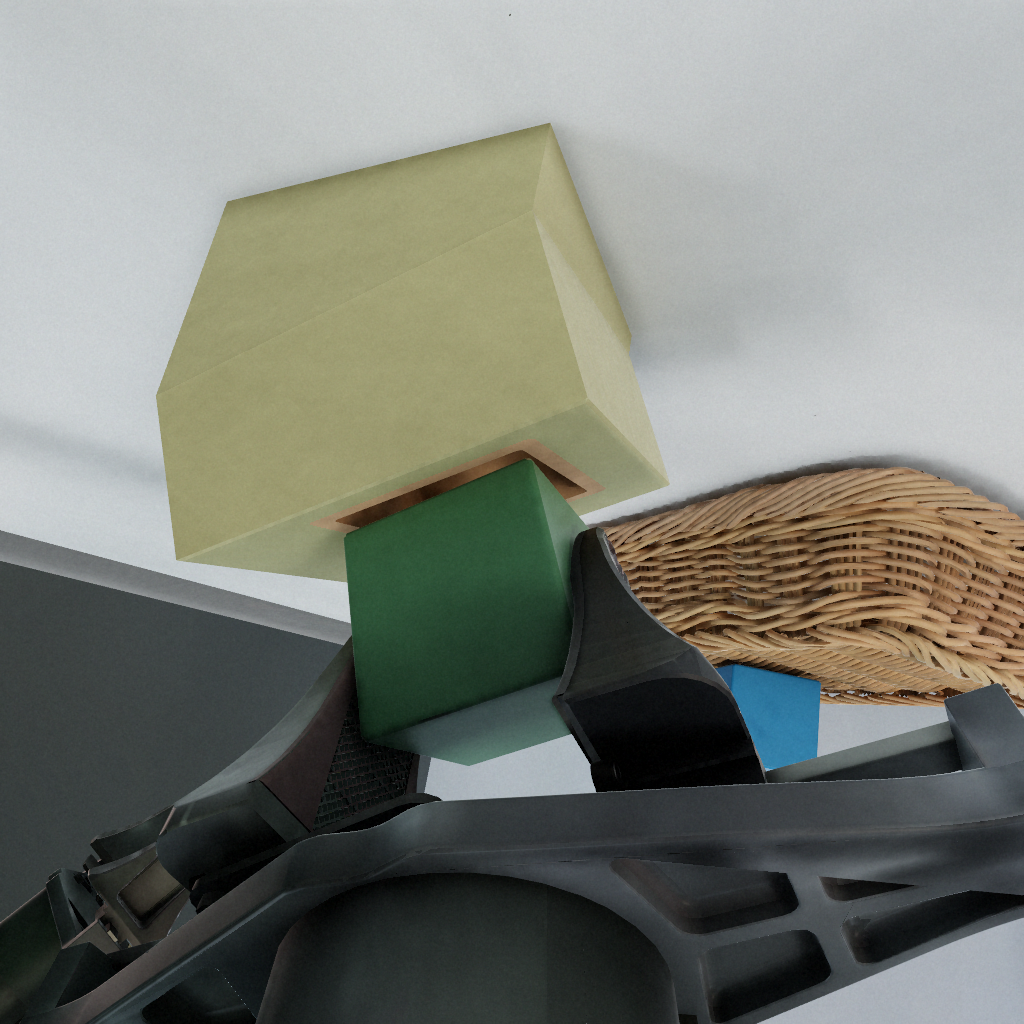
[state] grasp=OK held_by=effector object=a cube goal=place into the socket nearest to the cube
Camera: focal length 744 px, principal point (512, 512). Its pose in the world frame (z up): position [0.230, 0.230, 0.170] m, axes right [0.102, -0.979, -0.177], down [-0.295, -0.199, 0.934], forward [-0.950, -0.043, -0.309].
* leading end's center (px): (478, 534)
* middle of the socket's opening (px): (470, 505)
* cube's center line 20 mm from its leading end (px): (493, 604)
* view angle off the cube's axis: 61.5 deg
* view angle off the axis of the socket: 73.4 deg
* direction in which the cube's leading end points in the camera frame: [-0.20, -0.84, 0.49]
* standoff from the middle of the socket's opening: 8.8 mm
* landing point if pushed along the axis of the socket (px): (470, 502)

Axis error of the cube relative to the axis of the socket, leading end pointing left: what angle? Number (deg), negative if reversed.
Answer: -1.3

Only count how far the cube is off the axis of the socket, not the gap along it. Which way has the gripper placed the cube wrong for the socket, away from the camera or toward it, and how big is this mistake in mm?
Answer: Toward the camera, 2.3 mm.

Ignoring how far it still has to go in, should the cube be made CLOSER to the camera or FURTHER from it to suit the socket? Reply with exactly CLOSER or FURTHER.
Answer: FURTHER

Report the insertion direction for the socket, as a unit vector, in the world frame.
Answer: [0.00, 0.41, -0.91]

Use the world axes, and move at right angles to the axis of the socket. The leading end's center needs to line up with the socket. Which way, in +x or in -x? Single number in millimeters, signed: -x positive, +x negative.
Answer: 2.3

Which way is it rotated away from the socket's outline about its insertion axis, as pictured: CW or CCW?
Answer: CW

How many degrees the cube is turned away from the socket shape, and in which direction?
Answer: 2.8° clockwise

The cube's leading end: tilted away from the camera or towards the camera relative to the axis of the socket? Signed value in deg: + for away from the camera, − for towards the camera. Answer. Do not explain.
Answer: 14.2

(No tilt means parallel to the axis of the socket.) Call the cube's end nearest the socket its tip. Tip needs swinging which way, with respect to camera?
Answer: Toward the camera.

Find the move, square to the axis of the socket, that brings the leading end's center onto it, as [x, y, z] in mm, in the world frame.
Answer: [-2.3, 0.0, 0.0]

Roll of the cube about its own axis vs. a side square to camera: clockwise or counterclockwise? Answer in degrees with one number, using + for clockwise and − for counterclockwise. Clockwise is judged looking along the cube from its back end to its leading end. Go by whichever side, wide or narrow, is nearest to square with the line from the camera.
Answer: -20.0
